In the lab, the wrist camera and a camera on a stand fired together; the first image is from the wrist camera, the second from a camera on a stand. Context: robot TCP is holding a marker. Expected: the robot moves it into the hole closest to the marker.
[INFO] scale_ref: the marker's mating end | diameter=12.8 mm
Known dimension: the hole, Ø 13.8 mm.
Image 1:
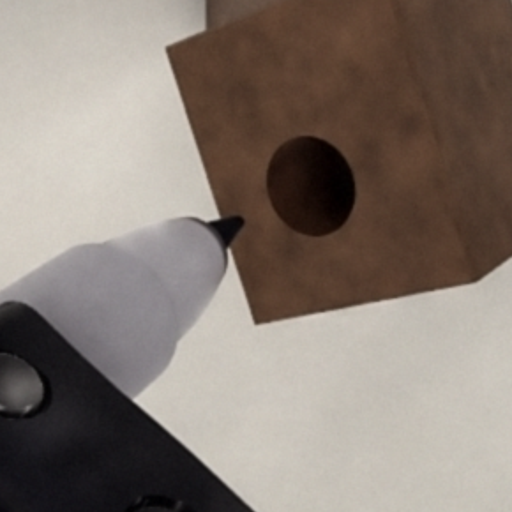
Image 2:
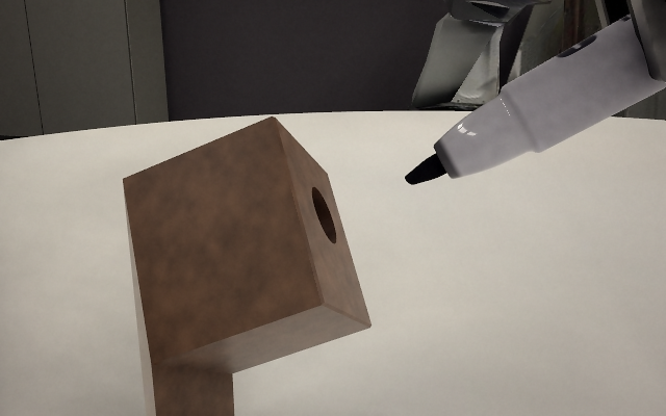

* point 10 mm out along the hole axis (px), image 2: (365,199)
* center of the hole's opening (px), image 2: (324,215)
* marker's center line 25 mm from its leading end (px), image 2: (511,125)
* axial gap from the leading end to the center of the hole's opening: 20.3 mm
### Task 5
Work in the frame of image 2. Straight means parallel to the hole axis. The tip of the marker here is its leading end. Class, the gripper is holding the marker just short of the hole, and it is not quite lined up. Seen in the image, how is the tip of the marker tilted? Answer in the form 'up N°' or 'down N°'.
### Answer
down 8°
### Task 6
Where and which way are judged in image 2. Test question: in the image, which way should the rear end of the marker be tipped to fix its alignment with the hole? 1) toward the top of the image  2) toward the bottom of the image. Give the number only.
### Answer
2
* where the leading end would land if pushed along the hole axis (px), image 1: (312,189)
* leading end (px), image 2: (407,181)
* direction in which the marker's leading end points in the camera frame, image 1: [0.46, -0.42, 0.78]
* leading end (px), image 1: (229,226)
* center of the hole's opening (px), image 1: (309,186)
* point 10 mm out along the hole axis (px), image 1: (271,203)
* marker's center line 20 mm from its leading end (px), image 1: (146,288)
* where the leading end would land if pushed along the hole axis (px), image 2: (323,213)
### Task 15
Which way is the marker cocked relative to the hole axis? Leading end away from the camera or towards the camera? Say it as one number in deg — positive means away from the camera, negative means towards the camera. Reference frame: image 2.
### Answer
1
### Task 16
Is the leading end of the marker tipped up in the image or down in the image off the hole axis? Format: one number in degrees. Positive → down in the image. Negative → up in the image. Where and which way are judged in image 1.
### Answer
-7
